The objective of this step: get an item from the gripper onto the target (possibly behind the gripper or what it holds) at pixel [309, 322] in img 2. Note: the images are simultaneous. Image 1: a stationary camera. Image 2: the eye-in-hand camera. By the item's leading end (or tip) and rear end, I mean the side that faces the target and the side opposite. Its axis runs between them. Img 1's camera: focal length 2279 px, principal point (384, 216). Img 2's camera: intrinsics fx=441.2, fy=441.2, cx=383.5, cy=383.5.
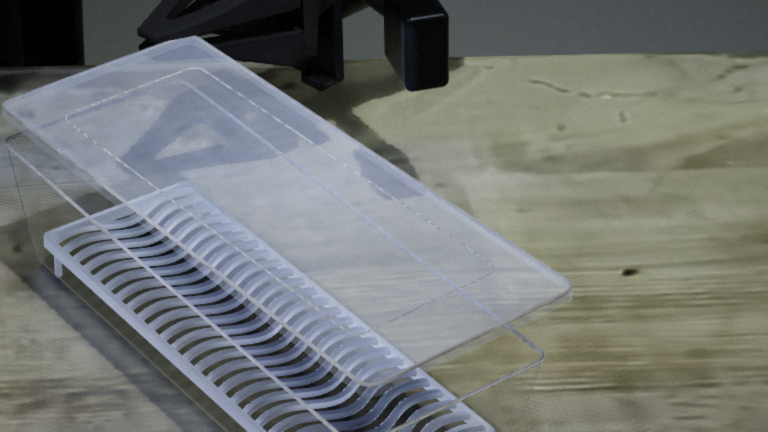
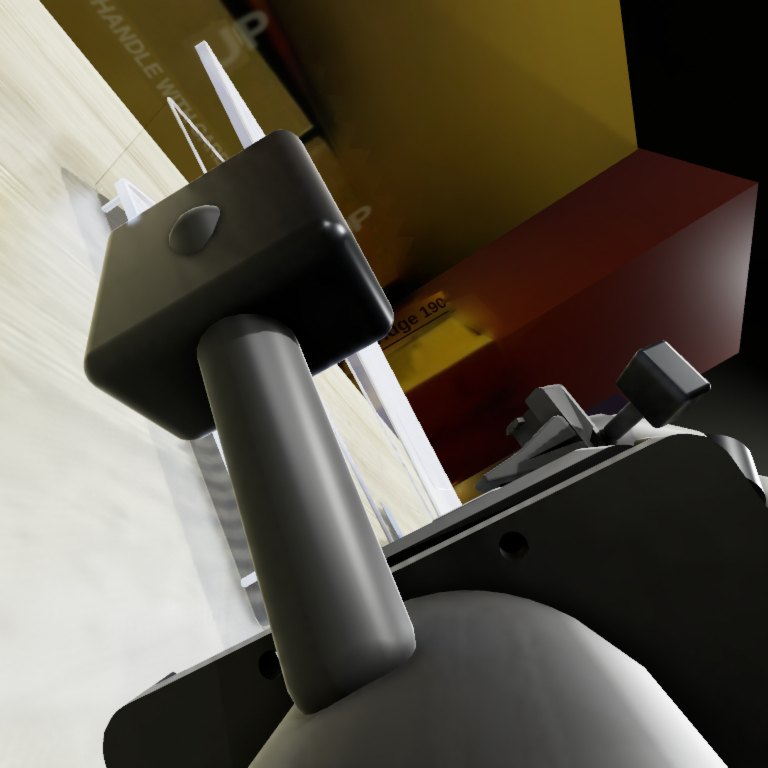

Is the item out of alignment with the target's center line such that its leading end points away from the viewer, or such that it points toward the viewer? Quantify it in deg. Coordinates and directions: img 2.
0°
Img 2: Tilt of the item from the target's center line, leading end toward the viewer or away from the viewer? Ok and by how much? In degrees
0°
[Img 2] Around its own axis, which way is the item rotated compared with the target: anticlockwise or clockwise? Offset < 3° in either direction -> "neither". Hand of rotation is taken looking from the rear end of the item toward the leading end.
neither
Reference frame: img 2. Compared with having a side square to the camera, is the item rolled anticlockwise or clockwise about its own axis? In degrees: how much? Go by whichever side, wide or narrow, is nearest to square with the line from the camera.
31° clockwise
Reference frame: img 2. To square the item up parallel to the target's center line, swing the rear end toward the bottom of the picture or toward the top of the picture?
Up
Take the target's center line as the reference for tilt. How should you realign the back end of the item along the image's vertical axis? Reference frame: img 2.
Tilt it up
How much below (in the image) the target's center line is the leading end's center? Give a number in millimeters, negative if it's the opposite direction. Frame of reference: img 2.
-2.2
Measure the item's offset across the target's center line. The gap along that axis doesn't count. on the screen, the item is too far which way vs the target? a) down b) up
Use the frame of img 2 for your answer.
b
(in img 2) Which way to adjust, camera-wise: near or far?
Far.
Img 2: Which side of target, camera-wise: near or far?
Near.
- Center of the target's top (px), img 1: (258, 241)
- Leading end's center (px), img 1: (269, 200)
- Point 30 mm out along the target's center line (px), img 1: (259, 185)
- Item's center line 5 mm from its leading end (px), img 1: (268, 190)
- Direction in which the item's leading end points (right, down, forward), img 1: [0.01, 0.84, 0.55]
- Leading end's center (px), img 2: (335, 300)
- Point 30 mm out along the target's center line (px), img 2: (355, 292)
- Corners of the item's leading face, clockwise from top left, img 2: (192, 41), (285, 183), (470, 546), (454, 584)
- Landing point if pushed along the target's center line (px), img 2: (305, 320)
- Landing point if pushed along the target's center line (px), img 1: (268, 235)
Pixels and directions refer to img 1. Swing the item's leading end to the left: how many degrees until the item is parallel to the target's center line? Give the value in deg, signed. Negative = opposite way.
+3
